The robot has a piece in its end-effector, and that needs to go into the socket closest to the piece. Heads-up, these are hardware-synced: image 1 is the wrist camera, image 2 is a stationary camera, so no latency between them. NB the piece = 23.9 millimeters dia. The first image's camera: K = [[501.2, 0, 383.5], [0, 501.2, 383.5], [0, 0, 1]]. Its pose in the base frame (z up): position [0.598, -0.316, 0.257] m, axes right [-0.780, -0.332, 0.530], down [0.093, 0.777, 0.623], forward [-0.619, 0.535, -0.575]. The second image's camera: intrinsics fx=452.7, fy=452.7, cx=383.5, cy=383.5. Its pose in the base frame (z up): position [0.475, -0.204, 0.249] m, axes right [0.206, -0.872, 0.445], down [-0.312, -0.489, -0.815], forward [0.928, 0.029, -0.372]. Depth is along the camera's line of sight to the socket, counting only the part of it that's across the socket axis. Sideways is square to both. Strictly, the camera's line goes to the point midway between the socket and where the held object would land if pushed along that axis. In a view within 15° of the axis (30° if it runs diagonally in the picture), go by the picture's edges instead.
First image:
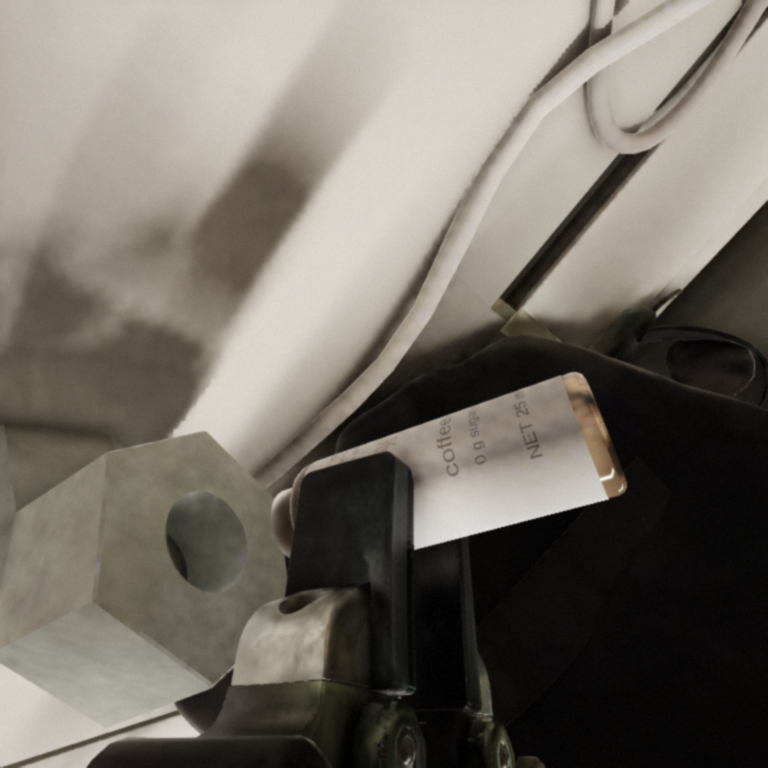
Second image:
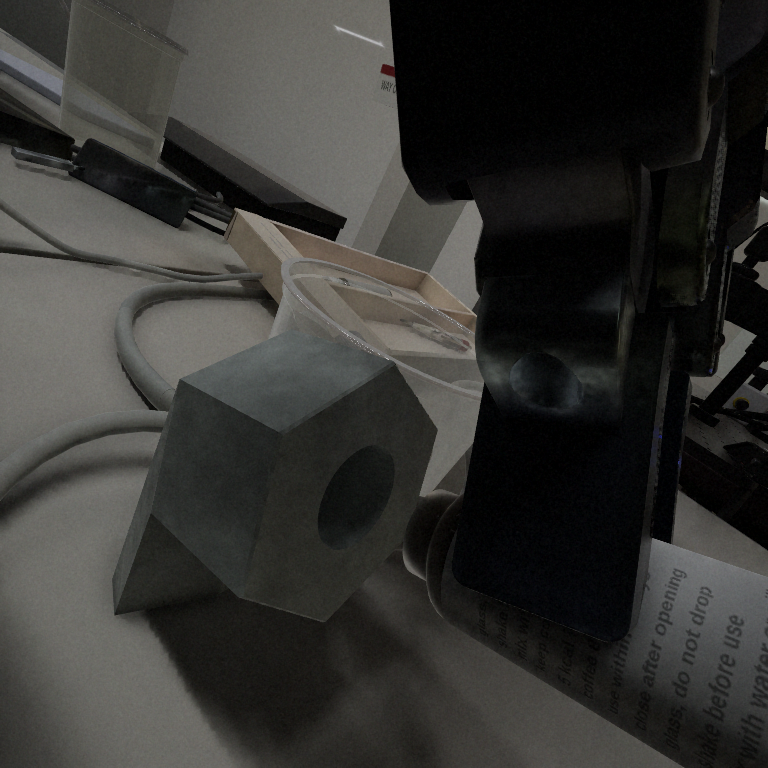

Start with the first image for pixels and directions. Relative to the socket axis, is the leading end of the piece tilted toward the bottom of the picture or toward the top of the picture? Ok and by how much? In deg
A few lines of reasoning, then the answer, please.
Leading end at (293, 524)
50 mm back along its center line: (501, 461)
If it were straight, that would be at (485, 429)
The difference has a component of 35.2 px toward the bottom of the picture
At about 5.19 px/mm, that's 35.2 / 5.19 = 6.8 mm
Its rear end leans asin(6.8 / 50) = 8° that way, so its leading end points toward the top of the picture
=> Up, 8°
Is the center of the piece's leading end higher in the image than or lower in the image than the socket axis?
Lower
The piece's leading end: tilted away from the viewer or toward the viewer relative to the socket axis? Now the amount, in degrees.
Toward, 1°
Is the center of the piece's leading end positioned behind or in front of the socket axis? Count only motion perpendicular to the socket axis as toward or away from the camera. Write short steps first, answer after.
The first image: leading end at (293, 524), socket at (209, 539)
The second image: leading end at (430, 531), socket at (359, 497)
Let g be the gap along the axis, d the offset away from the first image's camera, and s the offset downward in the first image
s ≈ 5.6 mm
In the first image it looks 17.3 mm out along the axis: 0.72 g + 0.69 d - 0.02 s = 17.3
In the second image it looks 14.5 mm out along the axis: 0.84 g - 0.33 d - 0.44 s = 14.5
Solving: g = 21.4 mm, d = 3.0 mm
=> Behind
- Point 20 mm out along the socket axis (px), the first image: (271, 507)
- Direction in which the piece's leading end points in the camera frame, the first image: [-0.88, 0.34, 0.33]
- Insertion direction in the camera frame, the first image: [-0.82, 0.47, 0.33]
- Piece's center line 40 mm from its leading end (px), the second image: (684, 649)
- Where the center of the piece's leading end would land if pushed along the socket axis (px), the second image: (348, 484)
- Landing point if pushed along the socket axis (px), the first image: (226, 557)
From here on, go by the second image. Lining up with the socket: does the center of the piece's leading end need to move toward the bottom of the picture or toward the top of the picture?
Down
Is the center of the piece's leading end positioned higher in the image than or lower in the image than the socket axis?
Higher
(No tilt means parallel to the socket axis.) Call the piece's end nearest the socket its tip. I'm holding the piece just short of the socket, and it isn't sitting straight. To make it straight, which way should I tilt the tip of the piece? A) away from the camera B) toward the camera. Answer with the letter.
B
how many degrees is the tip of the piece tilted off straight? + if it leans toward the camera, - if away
-7°
